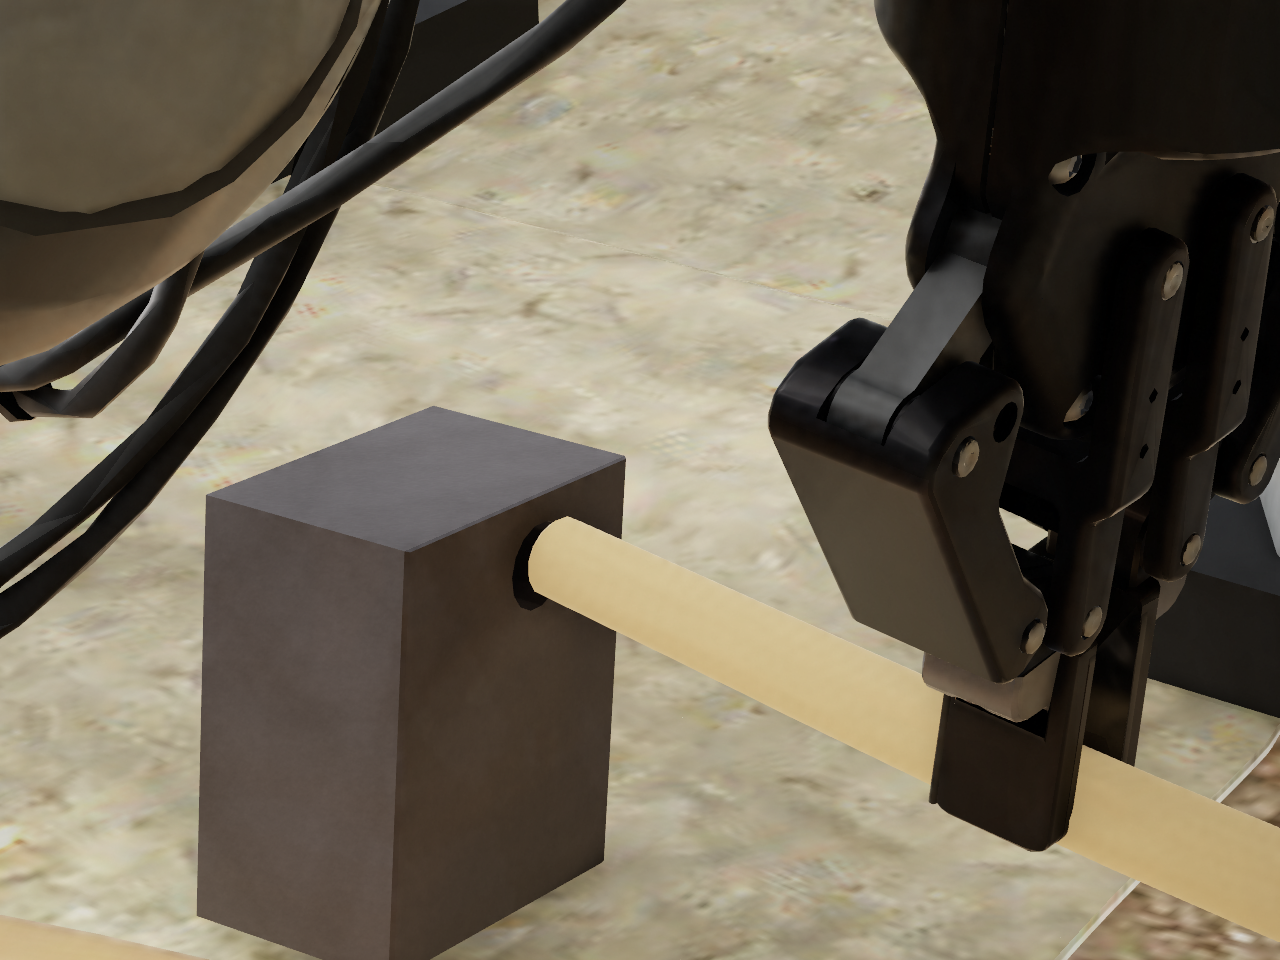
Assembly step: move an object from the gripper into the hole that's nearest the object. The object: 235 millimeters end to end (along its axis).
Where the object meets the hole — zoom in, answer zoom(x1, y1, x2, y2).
zoom(480, 390, 830, 740)
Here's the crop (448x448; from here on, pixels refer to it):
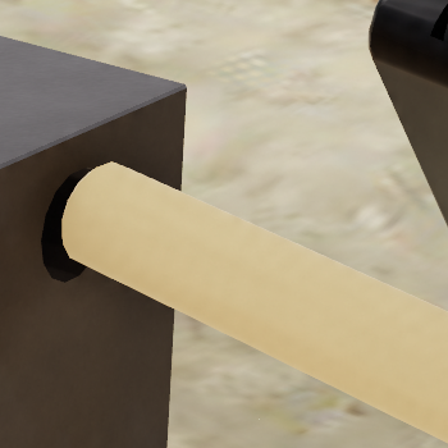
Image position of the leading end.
(88, 208)
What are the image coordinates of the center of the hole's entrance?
(75, 224)
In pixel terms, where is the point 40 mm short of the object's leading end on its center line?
(338, 316)
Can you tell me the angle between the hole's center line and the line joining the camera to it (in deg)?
59°
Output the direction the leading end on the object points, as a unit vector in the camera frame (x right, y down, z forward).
[-0.80, -0.33, 0.50]
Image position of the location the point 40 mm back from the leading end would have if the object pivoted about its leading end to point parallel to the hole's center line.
(349, 281)
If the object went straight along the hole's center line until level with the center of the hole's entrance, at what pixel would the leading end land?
(70, 203)
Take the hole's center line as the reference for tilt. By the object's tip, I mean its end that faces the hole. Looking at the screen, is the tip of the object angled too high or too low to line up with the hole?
Too high
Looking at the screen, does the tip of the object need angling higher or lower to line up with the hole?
Lower
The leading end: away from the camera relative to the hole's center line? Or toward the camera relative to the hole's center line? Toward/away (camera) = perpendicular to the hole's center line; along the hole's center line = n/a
Toward
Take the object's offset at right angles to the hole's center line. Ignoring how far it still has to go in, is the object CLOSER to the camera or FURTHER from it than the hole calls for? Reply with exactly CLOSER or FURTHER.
CLOSER
